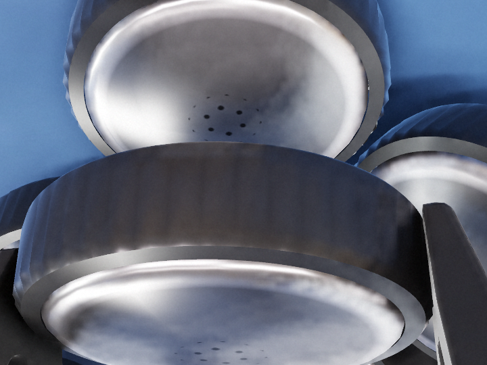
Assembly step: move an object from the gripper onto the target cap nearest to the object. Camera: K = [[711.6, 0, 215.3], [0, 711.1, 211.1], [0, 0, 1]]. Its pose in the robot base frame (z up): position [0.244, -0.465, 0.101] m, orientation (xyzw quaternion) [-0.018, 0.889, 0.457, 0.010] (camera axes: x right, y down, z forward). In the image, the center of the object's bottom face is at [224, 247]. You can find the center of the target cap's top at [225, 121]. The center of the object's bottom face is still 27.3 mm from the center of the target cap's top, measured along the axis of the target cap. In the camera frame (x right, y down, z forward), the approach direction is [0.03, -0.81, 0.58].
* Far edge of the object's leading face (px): [221, 313]
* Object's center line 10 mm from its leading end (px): [222, 311]
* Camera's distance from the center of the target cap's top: 12.3 cm
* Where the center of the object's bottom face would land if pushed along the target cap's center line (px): [228, 111]
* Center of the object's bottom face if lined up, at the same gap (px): [220, 256]
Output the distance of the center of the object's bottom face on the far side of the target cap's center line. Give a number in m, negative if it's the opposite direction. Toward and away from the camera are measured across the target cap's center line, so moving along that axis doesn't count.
-0.003
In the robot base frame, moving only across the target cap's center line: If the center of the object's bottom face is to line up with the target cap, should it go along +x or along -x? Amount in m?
0.001 m +x
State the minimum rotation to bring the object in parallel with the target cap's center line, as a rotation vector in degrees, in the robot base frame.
[8, 0, 0]
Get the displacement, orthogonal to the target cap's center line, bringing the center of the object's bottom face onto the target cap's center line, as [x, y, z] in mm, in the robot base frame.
[0.5, 2.5, 0.0]
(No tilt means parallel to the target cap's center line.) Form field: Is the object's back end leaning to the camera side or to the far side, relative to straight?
The back end leans 8° to the far side.
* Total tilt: 8°
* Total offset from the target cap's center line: 0.003 m
